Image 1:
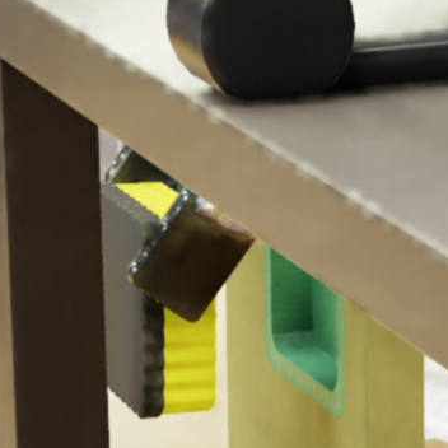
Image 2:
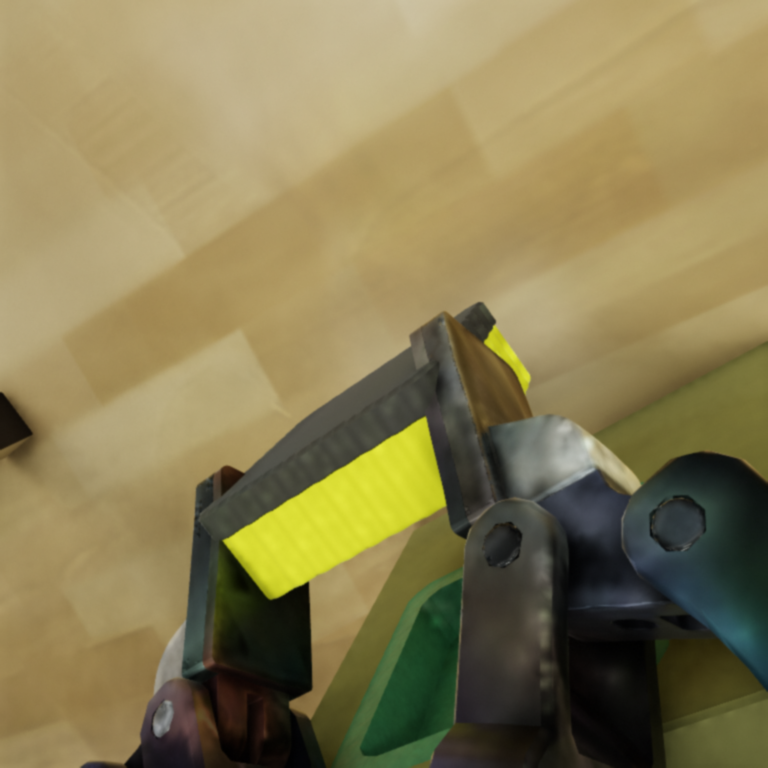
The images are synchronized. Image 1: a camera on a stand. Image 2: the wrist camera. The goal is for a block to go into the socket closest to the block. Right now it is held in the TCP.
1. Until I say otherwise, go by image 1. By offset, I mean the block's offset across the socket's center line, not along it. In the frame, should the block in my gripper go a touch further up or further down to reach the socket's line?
up
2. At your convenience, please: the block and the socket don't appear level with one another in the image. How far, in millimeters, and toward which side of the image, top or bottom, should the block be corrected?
Toward the top, 2.7 mm
